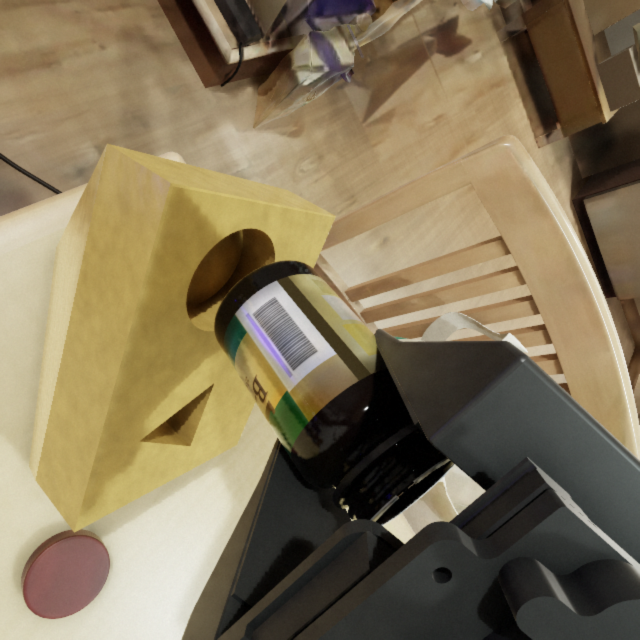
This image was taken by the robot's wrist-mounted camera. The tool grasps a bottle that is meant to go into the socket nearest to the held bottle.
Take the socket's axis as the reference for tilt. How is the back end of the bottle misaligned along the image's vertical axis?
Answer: Tilted down
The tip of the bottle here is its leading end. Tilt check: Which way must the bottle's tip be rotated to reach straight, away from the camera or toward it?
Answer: The tip must be rotated 8° toward the camera.
